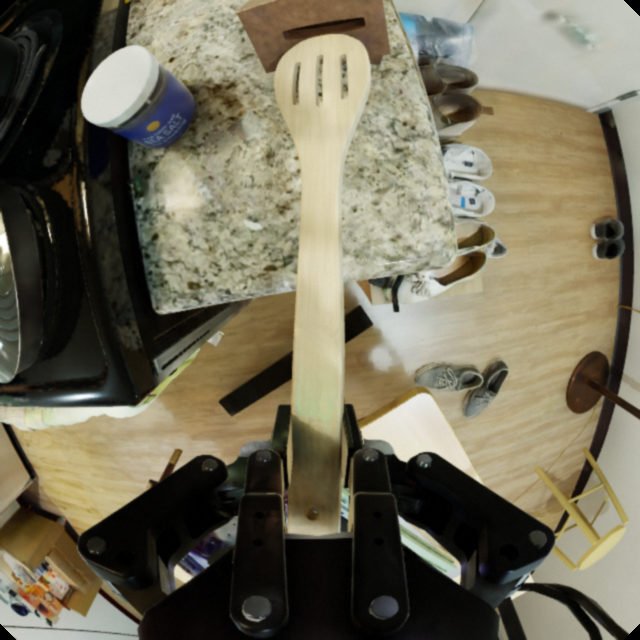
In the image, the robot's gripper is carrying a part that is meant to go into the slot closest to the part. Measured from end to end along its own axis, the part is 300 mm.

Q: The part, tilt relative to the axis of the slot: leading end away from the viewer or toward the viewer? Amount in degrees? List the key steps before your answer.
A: If it were straight, the part would be seen about 23° from end-on
It's seen about 34° from end-on
Its back end leans 34 - 23 = 11° away from the viewer, so its leading end points toward the viewer
Final answer: toward, 11 degrees
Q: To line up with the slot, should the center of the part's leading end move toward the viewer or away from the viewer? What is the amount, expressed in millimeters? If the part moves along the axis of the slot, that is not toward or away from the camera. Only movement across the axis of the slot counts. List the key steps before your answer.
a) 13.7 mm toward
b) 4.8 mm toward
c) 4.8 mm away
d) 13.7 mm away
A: Leading end at (323, 37), slot at (323, 29)
Gap along the axis ≈ 5.4 mm
Pushed straight in, it lands at (323, 35)
Its miss has a component of 5.7 px away from the viewer
Scale that way ≈ 1.2 px/mm
Offset = 5.7 / 1.2 = 4.8 mm
Final answer: b
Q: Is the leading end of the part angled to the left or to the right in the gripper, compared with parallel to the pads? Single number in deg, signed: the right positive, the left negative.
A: 1
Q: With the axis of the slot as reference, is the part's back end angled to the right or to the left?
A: right
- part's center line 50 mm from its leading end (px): (322, 82)
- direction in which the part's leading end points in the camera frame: [0.02, -1.00, 0.04]
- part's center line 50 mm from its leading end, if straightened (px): (315, 68)
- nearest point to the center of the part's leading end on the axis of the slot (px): (323, 31)
